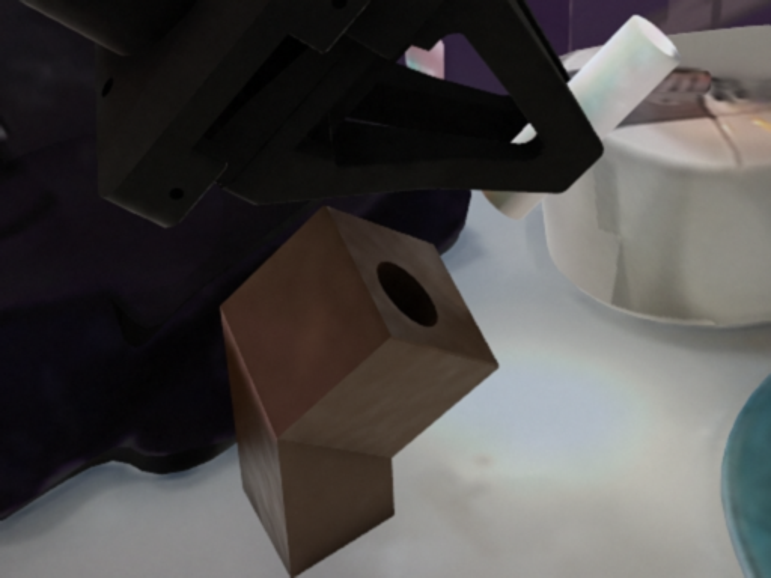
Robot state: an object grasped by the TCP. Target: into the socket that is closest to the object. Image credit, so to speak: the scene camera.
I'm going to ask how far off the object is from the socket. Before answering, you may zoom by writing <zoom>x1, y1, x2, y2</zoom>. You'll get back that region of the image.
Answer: <zoom>290, 0, 670, 380</zoom>
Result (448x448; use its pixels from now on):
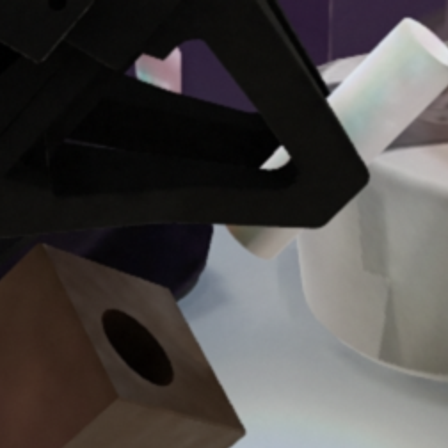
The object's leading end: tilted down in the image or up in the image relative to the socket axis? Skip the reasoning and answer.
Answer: Down
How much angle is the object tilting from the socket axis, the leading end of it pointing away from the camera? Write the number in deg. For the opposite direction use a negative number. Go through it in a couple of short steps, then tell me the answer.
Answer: Leading end at (247,233)
50 mm back along its center line: (432,45)
If it were straight, that would be at (446,53)
The difference has a component of 3.6 px toward the camera
At about 0.94 px/mm, that's 3.6 / 0.94 = 3.8 mm
Its rear end leans asin(3.8 / 50) = 4° that way, so its leading end points away from the camera
=> 4
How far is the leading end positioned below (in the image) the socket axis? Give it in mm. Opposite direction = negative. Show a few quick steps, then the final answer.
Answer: Leading end at (247,233), socket at (138,347)
Gap along the axis ≈ 31.3 mm
Pushed straight in, it lands at (135,335)
Its miss has a component of 10.4 px up in the image
Scale that way ≈ 5.08 px/mm
Offset = 10.4 / 5.08 = 2.0 mm
=> -2.0
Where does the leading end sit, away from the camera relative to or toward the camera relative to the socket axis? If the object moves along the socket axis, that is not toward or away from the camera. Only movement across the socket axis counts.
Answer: Away
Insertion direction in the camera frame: [-0.68, 0.62, 0.40]
